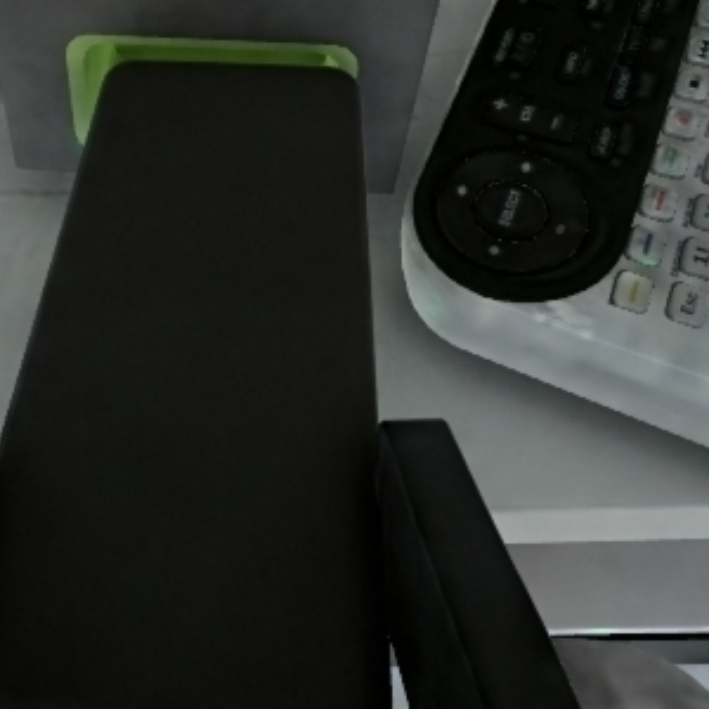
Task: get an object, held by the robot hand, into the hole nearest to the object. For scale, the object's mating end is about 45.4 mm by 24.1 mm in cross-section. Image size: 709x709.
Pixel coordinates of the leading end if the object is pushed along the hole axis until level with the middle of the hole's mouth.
(230, 104)

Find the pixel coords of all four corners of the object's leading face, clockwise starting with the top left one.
(118, 53), (350, 62), (336, 158), (124, 146)

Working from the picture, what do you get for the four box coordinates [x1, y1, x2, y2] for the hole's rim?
[81, 42, 341, 160]

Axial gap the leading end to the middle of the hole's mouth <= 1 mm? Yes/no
yes

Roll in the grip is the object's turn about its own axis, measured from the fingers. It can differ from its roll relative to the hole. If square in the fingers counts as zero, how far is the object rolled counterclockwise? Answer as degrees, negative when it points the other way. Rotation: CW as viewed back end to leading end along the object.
-1

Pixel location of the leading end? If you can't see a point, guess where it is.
(230, 107)

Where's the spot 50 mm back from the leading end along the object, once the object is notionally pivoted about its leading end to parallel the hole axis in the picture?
(204, 320)

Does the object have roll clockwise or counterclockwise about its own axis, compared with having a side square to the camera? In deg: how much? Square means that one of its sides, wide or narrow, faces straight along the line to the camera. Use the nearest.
counterclockwise, 3 degrees

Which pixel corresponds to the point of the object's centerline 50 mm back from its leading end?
(206, 316)

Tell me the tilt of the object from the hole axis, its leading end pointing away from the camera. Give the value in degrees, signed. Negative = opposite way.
1

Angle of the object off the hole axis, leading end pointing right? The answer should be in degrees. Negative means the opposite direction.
0

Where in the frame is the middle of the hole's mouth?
(207, 102)

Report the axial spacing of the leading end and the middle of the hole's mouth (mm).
1.0 mm
